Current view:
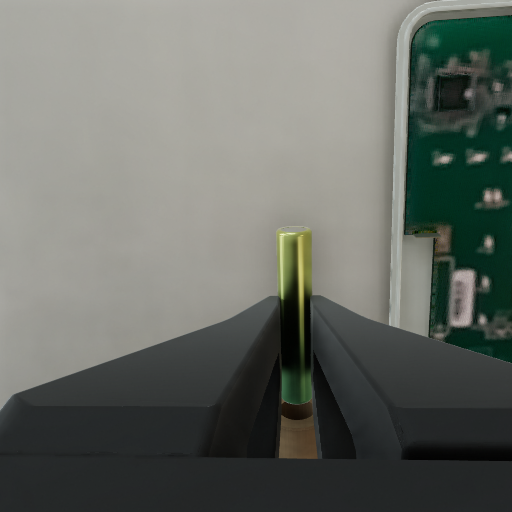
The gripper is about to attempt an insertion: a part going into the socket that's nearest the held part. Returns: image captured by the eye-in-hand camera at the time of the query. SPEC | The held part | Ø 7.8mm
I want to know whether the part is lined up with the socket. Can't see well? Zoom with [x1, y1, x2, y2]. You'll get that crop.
[160, 302, 370, 512]
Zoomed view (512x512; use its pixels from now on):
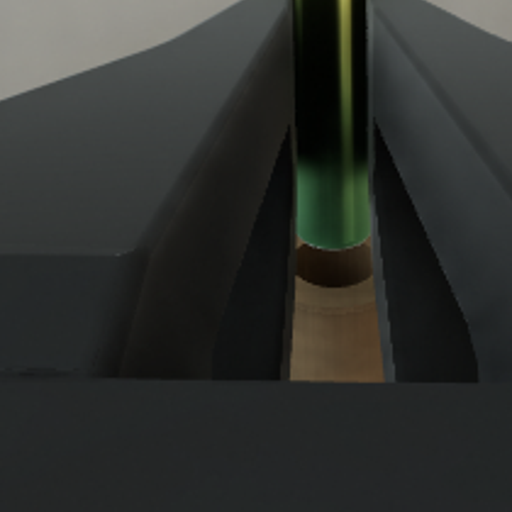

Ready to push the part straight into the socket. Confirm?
Not yet. Shift the part 5.2 mm further from the camera. Then guide it straight in.
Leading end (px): (333, 237)
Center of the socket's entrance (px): (334, 261)
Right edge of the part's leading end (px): (373, 237)
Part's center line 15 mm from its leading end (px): (331, 96)
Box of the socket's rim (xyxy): [290, 236, 378, 287]
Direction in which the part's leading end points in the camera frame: [0.04, 0.97, 0.26]
